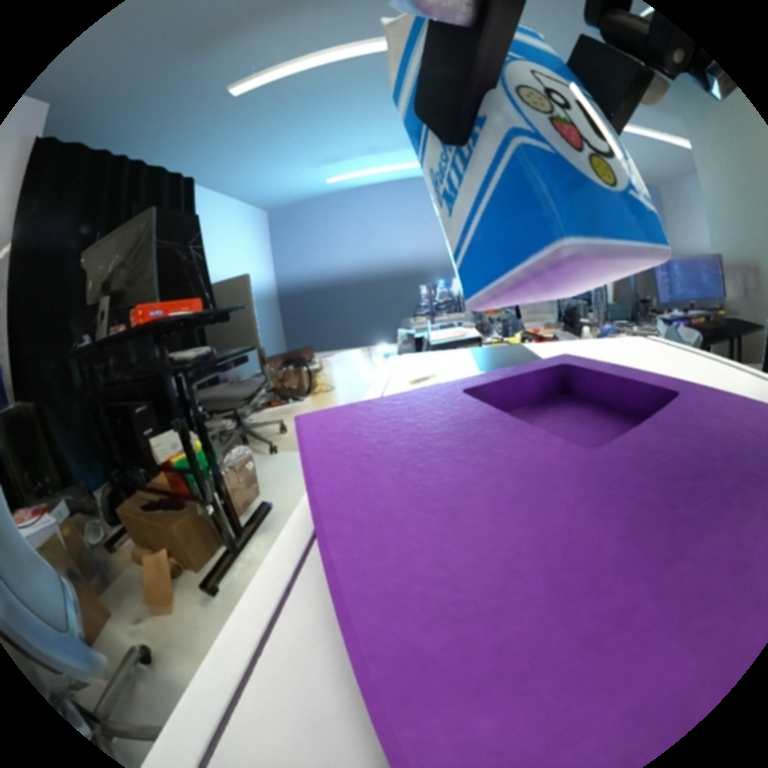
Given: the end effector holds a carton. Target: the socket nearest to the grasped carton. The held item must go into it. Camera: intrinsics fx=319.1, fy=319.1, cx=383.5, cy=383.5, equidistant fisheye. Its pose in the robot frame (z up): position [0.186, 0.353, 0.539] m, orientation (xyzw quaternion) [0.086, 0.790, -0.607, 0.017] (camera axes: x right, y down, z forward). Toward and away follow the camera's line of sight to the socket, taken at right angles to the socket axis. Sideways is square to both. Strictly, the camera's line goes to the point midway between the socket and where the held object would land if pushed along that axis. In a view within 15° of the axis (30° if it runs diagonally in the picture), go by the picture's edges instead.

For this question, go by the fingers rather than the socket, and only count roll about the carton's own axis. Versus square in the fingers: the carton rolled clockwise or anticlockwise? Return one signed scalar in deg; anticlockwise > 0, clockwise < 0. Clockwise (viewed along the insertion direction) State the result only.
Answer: -1
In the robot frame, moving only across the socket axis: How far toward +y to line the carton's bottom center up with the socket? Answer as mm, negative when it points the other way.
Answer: 0.3
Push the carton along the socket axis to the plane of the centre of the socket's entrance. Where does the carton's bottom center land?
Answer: (573, 391)
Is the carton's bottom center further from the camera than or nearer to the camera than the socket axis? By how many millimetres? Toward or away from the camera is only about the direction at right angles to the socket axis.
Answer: further, 0.2 mm
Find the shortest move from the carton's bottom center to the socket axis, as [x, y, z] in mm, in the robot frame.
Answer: [0.0, 0.3, 0.0]
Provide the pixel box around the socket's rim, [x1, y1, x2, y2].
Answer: [456, 362, 683, 453]
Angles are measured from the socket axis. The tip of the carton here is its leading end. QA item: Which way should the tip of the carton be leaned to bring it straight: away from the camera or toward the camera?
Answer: The tip should be leaned 8° away from the camera.
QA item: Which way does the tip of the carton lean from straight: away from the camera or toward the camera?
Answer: The tip leans 8° toward the camera.
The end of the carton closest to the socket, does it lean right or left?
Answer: It leans right.
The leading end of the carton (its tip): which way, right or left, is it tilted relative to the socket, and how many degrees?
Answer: Right, 13°
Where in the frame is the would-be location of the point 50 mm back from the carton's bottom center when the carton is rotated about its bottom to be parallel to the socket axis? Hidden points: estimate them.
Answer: (531, 90)
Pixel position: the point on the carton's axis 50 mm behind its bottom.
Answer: (497, 115)
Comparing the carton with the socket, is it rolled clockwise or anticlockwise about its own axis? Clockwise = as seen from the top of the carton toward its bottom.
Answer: clockwise
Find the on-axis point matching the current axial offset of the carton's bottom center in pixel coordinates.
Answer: (572, 284)
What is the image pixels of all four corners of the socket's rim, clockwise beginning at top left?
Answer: (456, 390), (563, 362), (683, 392), (592, 453)
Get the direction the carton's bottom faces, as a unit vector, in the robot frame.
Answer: [-0.08, 0.25, -0.96]
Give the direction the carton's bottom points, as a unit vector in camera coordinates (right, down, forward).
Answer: [0.23, 0.97, 0.02]
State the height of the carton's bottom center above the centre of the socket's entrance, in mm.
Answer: 24.9 mm
